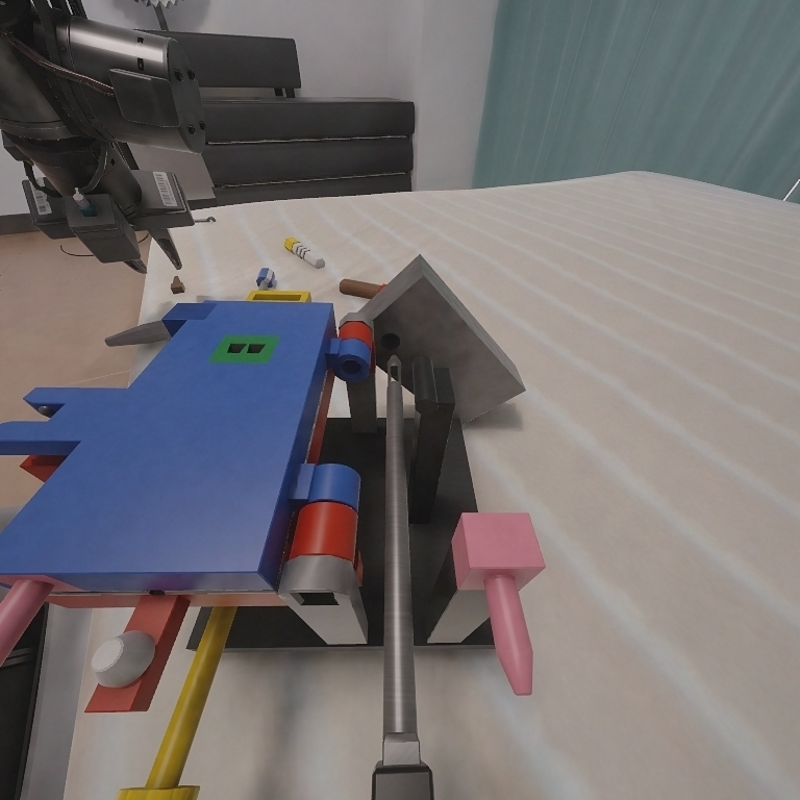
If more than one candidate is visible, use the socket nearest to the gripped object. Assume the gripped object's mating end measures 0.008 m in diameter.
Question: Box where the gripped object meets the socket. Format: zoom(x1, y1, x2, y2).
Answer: zoom(310, 300, 420, 410)
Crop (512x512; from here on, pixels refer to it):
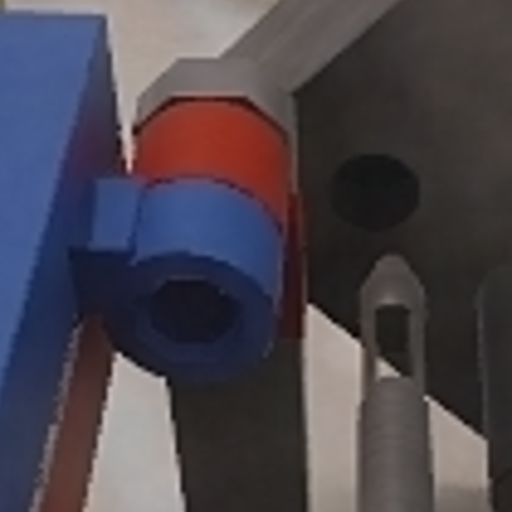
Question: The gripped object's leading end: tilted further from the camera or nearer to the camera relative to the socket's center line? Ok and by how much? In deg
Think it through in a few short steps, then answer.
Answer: Leading end at (391, 265)
30 mm back along its center line: (394, 424)
If it were straight, that would be at (391, 432)
The difference has a component of 8.3 px nearer to the camera
At about 6.51 px/mm, that's 8.3 / 6.51 = 1.3 mm
Its back end leans asin(1.3 / 30) = 2° that way, so its leading end points further from the camera
Final answer: further, 2°
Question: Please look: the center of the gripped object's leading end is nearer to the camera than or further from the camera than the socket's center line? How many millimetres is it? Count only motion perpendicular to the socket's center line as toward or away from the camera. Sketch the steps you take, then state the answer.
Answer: Leading end at (391, 265), socket at (374, 193)
Gap along the axis ≈ 16.4 mm
Pushed straight in, it lands at (391, 189)
Its miss has a component of 3.5 px nearer to the camera
Scale that way ≈ 6.26 px/mm
Offset = 3.5 / 6.26 = 0.6 mm
Final answer: nearer, 0.6 mm
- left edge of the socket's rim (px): (327, 192)
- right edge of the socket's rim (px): (420, 193)
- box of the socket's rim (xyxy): [328, 153, 420, 230]
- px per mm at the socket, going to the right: 7.6
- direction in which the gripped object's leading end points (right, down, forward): [-0.02, -0.68, 0.73]
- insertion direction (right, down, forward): [-0.01, -0.71, 0.70]
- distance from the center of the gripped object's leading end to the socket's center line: 2.4 mm
